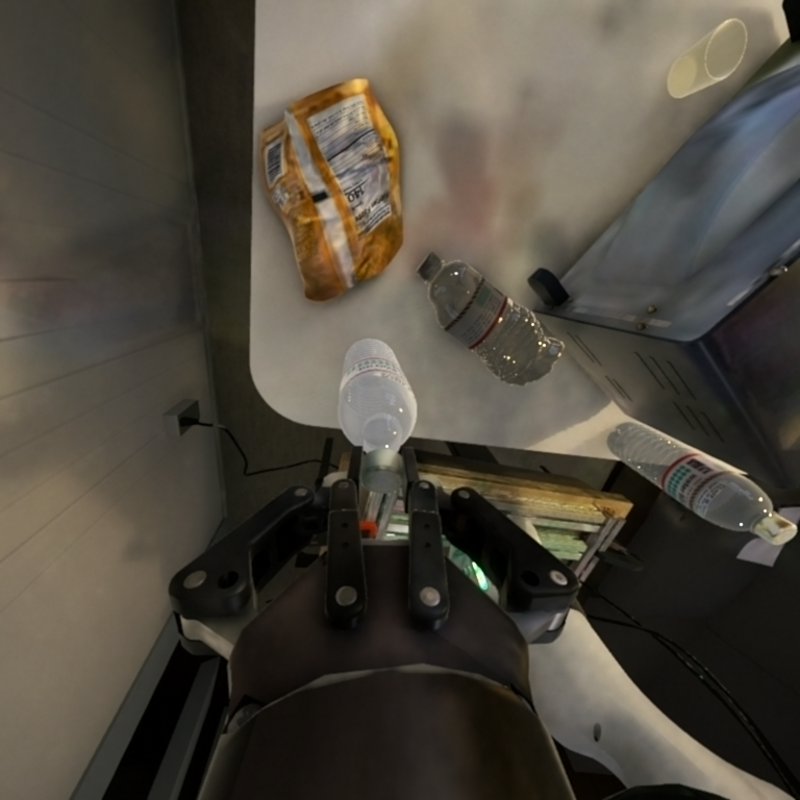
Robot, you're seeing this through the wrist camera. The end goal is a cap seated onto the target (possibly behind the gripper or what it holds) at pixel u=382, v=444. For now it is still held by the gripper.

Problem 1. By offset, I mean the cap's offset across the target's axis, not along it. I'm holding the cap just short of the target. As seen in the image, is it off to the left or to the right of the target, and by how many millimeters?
To the left, 1.4 mm
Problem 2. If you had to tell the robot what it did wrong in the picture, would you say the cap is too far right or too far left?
I'd say it's too far left.
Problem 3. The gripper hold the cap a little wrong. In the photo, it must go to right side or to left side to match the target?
Right side
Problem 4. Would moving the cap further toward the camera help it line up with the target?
Yes
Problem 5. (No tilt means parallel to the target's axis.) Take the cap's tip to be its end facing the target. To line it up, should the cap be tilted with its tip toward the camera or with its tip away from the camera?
Tilt it 14° with its tip away from the camera.
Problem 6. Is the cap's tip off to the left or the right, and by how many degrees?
The right, 8°
